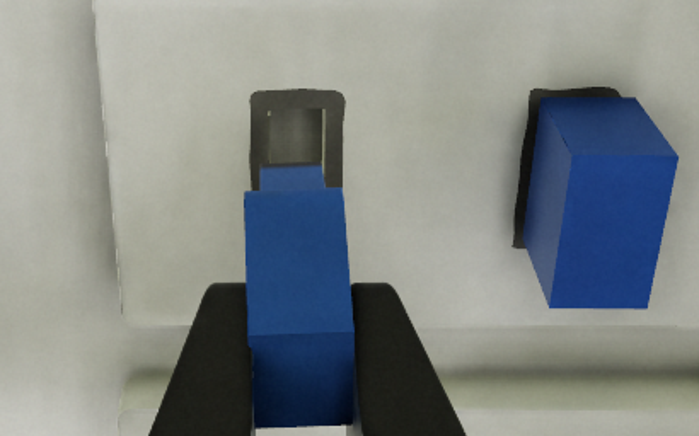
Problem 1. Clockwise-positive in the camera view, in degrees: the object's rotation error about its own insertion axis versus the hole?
-2°

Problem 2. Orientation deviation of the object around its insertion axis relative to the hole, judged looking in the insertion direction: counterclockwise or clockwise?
counterclockwise

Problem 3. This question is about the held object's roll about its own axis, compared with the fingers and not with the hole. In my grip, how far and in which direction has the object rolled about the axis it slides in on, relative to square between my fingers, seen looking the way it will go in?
2° counterclockwise

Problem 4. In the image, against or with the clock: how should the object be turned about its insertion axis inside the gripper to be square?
with the clock

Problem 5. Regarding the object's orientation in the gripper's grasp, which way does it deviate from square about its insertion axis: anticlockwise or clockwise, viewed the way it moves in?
Anticlockwise

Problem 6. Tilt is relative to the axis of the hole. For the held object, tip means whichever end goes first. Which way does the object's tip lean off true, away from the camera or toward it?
Away

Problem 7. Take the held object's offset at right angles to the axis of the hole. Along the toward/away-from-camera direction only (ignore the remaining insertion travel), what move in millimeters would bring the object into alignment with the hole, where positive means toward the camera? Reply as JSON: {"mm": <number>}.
{"mm": -5}
